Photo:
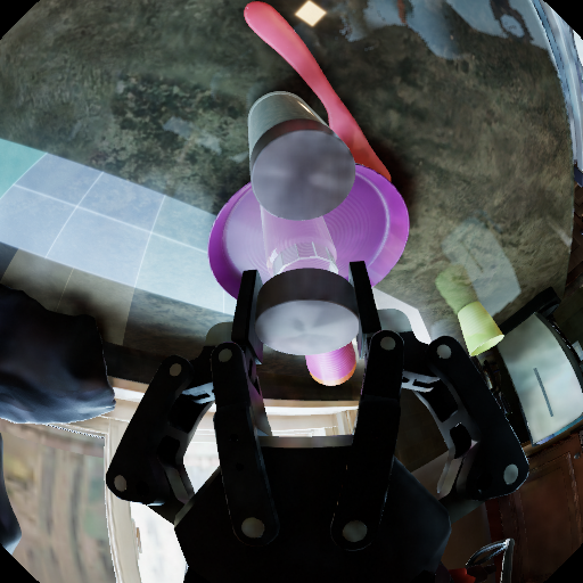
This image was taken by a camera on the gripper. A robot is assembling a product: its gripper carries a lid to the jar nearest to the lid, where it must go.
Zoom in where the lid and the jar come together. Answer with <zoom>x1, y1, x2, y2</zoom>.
<zoom>160, 160, 380, 380</zoom>
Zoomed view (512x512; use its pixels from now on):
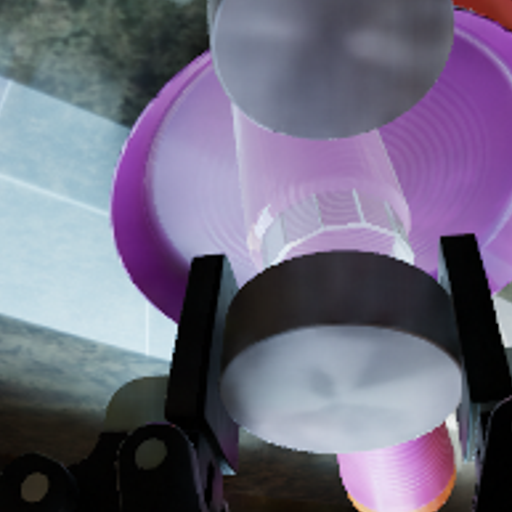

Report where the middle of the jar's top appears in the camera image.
(340, 277)

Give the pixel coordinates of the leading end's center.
(340, 330)

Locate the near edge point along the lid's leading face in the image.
(321, 250)

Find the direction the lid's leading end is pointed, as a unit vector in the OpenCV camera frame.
[0.01, -0.76, 0.64]

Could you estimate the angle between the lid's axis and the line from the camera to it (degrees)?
52 degrees

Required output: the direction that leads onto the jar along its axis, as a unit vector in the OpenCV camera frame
[-0.15, -0.79, 0.60]

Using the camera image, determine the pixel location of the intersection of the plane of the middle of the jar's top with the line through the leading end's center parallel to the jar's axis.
(315, 220)

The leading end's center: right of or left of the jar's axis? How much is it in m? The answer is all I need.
left, 0.003 m

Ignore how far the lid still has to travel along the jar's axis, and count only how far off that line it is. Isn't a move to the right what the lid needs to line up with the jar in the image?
Yes

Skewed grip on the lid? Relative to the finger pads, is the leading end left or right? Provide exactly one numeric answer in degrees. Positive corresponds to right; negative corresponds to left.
0

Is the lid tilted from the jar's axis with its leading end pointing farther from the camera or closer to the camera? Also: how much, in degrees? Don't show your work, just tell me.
farther, 4 degrees

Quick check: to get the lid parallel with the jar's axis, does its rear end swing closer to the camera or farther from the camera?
farther

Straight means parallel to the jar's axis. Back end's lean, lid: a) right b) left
b

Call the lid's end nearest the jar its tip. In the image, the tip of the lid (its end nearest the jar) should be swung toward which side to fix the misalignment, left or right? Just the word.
left

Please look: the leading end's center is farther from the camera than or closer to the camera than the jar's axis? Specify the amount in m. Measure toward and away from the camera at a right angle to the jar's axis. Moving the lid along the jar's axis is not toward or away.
closer, 0.021 m
